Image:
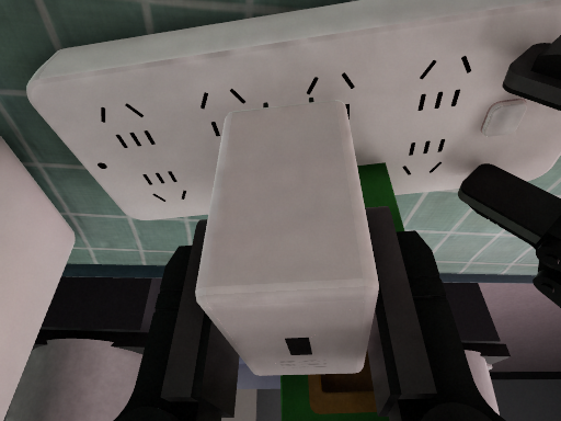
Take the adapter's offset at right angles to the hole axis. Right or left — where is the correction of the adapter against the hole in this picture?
Right
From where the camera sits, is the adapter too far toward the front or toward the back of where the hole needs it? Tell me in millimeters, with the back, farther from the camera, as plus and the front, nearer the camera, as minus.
-2 mm
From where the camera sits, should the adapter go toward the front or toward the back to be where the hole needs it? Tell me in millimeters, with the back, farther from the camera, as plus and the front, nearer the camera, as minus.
+2 mm
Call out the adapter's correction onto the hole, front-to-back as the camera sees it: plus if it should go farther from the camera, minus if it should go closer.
+2 mm
